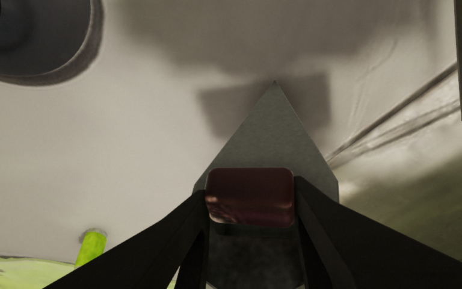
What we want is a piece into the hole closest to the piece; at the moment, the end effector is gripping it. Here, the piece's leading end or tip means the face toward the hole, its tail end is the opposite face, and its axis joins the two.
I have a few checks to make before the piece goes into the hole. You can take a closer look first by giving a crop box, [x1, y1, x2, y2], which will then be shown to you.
[140, 89, 340, 289]
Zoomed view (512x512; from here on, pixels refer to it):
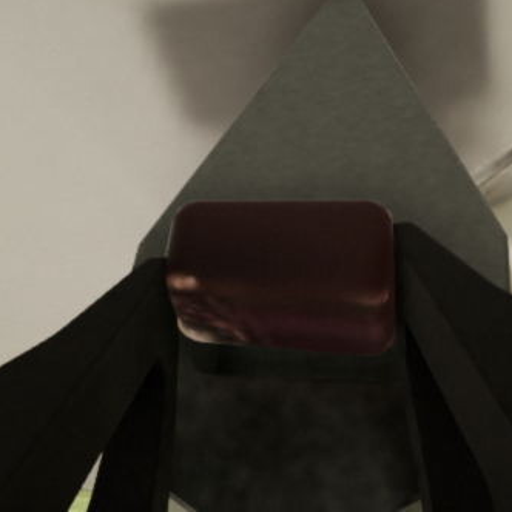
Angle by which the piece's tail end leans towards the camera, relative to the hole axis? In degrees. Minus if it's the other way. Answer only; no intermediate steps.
+10
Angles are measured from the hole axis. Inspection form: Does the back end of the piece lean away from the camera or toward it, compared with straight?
The back end leans 10° toward the camera.
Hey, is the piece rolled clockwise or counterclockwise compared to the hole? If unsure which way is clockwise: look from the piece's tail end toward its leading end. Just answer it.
clockwise
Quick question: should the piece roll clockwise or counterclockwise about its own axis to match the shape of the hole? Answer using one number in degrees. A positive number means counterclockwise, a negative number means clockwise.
+2
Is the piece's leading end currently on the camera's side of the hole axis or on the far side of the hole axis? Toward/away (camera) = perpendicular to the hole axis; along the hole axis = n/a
far side
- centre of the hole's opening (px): [301, 332]
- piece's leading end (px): [289, 308]
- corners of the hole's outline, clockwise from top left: [203, 288], [415, 286], [412, 381], [185, 377]
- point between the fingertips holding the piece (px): [282, 278]
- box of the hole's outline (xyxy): [185, 286, 415, 381]
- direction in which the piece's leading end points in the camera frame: [0.24, 0.53, 0.81]
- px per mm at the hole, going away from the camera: 5.5
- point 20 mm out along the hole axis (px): [273, 254]
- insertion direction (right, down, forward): [0.24, 0.67, 0.70]
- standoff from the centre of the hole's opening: 4 mm
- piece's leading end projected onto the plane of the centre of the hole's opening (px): [294, 322]
